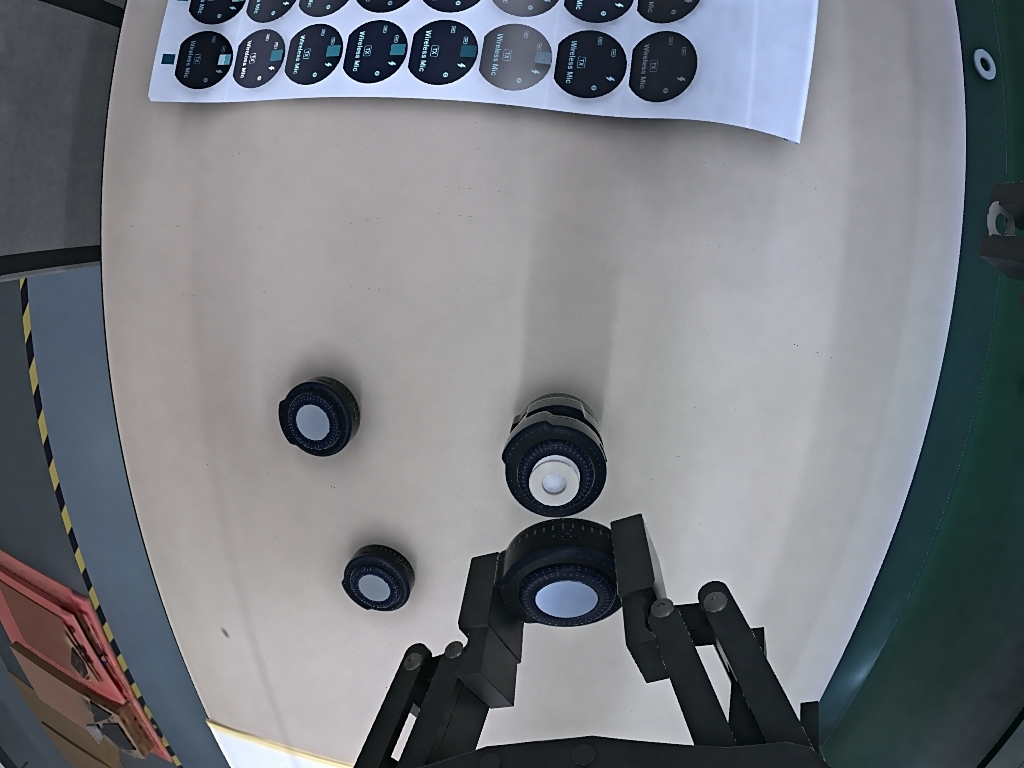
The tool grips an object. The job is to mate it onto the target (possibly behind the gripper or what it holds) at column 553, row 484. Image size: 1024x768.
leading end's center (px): [563, 561]
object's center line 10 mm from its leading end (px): [562, 593]
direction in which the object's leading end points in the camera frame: [0.08, -0.49, 0.87]
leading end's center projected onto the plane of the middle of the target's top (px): [564, 507]
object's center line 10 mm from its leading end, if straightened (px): [562, 586]
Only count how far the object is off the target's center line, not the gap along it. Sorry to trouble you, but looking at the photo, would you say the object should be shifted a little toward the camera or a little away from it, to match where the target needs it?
toward
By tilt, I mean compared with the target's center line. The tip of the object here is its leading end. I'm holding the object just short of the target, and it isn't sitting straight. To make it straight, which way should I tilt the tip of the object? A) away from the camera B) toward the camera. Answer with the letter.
A
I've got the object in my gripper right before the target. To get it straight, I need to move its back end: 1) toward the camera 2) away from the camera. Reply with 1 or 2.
1
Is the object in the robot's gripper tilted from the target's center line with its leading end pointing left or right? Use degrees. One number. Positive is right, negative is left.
-1
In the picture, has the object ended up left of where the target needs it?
No
